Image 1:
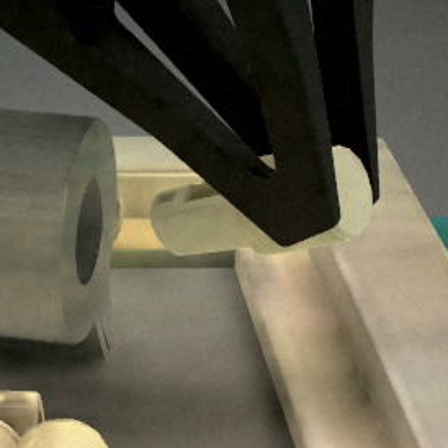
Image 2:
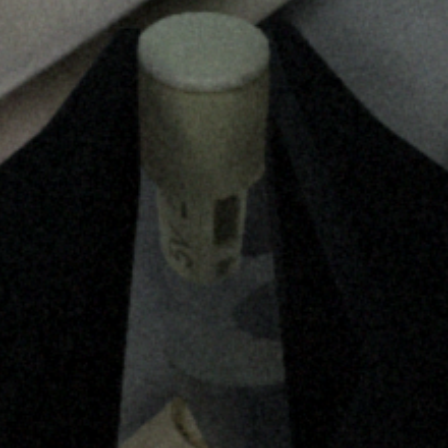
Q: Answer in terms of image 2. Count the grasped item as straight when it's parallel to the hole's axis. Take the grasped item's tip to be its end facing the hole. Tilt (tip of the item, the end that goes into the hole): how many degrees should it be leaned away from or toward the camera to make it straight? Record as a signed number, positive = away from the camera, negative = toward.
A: -23.7°
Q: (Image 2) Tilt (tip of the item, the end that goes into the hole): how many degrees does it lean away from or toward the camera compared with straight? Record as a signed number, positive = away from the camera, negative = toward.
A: 23.7°
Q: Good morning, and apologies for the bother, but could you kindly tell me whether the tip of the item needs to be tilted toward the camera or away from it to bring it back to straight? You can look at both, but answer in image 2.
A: Toward
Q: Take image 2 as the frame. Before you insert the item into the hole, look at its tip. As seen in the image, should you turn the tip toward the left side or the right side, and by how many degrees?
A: The right side, 14.9 degrees
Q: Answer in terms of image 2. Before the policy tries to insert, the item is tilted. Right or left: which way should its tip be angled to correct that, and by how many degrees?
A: Right, 14.9 degrees
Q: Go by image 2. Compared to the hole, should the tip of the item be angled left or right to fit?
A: Right.
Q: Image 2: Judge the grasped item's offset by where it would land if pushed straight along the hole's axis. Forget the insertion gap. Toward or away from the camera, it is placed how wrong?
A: Too far away from the camera
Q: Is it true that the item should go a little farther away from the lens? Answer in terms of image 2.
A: No
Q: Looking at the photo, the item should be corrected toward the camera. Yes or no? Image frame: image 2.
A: Yes
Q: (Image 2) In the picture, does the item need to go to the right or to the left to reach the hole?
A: It needs to go to the right.
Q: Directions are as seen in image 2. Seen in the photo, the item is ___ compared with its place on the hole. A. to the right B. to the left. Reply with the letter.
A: B
